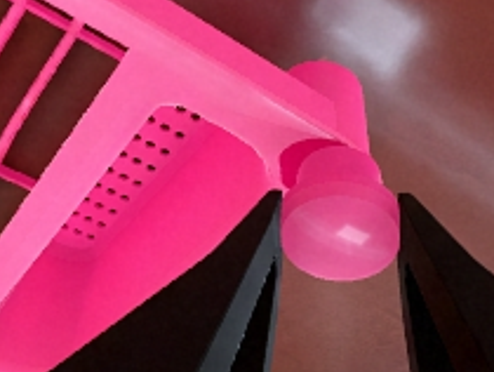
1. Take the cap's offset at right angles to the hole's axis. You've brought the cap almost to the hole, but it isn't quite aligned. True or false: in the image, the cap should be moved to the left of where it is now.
True
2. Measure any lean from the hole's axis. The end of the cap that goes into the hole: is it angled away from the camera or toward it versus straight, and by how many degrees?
Away from the camera, 7°
